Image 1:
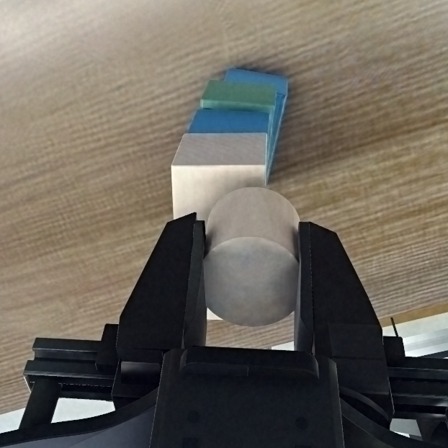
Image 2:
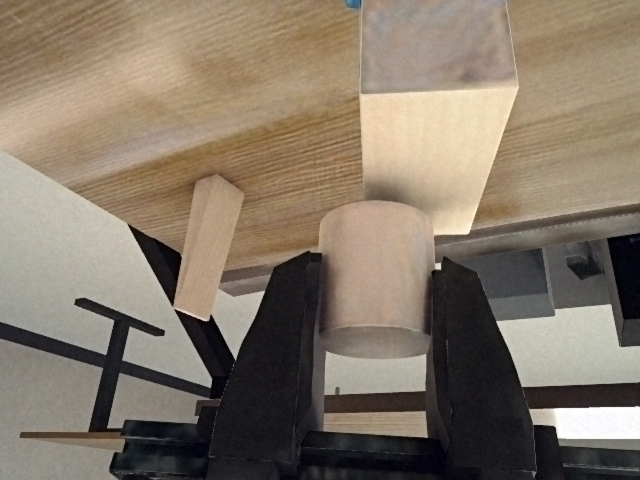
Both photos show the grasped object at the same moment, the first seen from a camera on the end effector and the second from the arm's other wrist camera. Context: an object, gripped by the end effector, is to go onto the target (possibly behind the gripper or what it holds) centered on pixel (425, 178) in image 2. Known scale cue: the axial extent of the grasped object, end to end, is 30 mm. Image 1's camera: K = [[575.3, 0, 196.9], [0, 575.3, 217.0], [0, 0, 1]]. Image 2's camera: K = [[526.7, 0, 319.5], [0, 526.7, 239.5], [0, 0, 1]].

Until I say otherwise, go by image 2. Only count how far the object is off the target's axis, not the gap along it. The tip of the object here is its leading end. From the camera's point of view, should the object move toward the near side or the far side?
Toward the near side.
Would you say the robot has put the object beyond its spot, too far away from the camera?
Yes
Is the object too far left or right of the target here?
left
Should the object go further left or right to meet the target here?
right
